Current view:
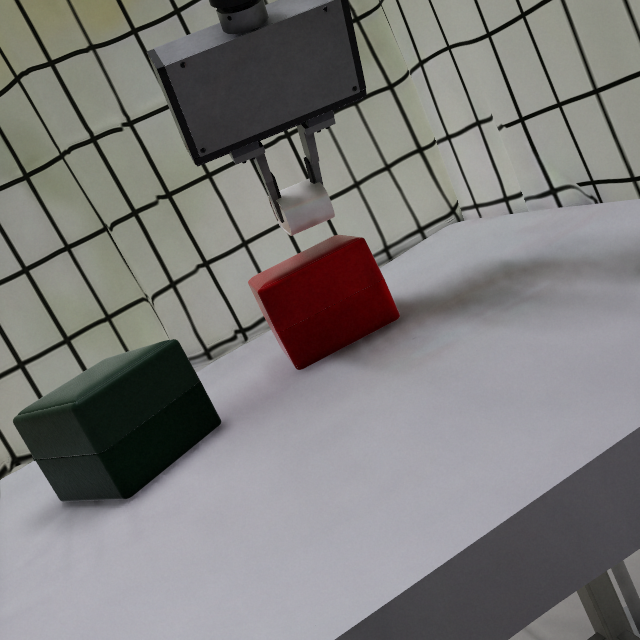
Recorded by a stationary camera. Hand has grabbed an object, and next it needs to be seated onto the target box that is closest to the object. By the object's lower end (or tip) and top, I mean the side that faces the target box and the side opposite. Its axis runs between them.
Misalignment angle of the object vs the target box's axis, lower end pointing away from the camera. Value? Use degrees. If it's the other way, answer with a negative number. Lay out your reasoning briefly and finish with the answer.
If it were straight, the object would be seen about 85° from end-on
It's seen about 77° from end-on
Its top leans 85 - 77 = 8° toward the camera, so its lower end points away from the camera
Answer: +8

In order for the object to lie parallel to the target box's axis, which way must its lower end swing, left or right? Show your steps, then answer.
Lower end at (307, 224)
30 mm back along its center line: (295, 193)
If it were straight, that would be at (293, 194)
The difference has a component of 2.8 px right
At about 1.1 px/mm, that's 2.8 / 1.1 = 2.5 mm
Its top leans asin(2.5 / 30) = 5° that way, so its lower end points left
Answer: right

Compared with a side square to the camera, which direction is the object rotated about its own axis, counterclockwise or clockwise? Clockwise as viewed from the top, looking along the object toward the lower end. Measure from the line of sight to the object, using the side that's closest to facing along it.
counterclockwise
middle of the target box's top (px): (300, 257)
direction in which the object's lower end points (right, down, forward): [0.34, 0.87, 0.35]
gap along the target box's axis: 22.5 mm
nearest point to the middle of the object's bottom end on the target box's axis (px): (289, 234)
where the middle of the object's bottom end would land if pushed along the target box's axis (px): (318, 246)
